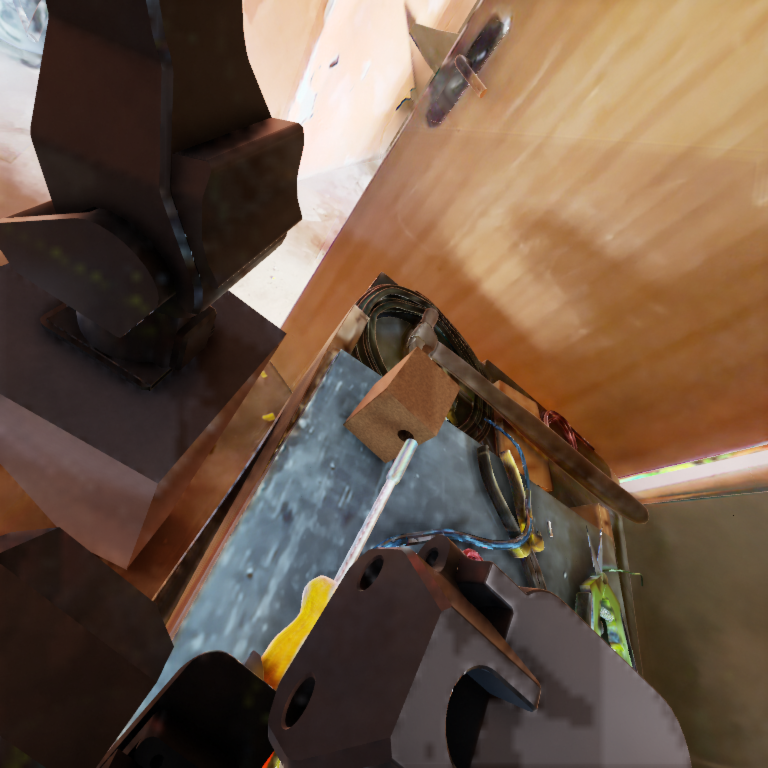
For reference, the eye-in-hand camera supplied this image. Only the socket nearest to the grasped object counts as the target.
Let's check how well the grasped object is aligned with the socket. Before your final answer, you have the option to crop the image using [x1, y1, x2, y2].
[360, 400, 460, 500]
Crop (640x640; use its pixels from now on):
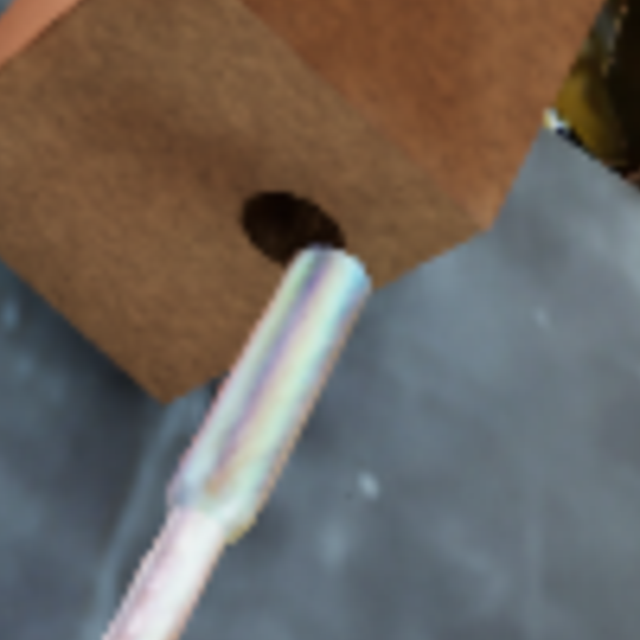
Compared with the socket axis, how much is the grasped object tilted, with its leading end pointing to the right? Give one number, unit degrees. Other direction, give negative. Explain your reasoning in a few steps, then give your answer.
Leading end at [333, 273]
30 mm back along its center line: [211, 490]
If it were straight, that would be at [212, 489]
The difference has a component of 0.1 px to the left
At about 10.53 px/mm, that's 0.1 / 10.53 = 0.0 mm
Its back end leans asin(0.0 / 30) = 0° that way
So: 0
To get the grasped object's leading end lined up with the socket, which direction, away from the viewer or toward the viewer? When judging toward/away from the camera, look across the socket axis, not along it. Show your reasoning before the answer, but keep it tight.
Leading end at [333, 273], socket at [291, 231]
Gap along the axis ≈ 7.1 mm
Pushed straight in, it lands at [358, 226]
Its miss has a component of 38.1 px toward the viewer
Scale that way ≈ 5.77 px/mm
Offset = 38.1 / 5.77 = 6.6 mm
So: away
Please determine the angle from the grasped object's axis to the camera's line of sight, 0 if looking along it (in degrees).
53 degrees
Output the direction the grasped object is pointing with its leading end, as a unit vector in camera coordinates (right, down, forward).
[0.44, -0.58, 0.68]
